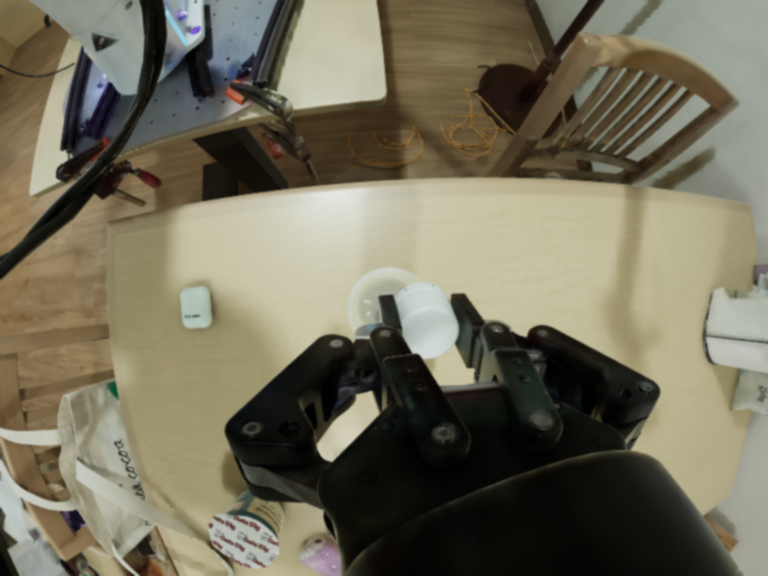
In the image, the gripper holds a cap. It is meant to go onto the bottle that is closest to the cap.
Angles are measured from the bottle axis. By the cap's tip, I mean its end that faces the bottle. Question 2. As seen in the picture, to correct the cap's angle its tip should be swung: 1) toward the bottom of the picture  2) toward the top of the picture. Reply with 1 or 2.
1

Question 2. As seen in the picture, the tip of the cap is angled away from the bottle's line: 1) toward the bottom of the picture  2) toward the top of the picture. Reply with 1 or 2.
2

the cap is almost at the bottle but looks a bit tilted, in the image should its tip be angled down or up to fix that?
its tip should be angled down.

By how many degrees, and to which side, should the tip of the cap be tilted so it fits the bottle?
3° to the right

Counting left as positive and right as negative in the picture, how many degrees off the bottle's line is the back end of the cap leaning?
-3°

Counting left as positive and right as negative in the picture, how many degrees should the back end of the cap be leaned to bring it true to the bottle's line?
3°

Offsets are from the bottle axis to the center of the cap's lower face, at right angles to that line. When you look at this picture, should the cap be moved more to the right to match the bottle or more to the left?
left

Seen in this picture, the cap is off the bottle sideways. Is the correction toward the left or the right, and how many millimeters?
Toward the left, 11.4 mm

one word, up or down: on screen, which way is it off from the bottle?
up
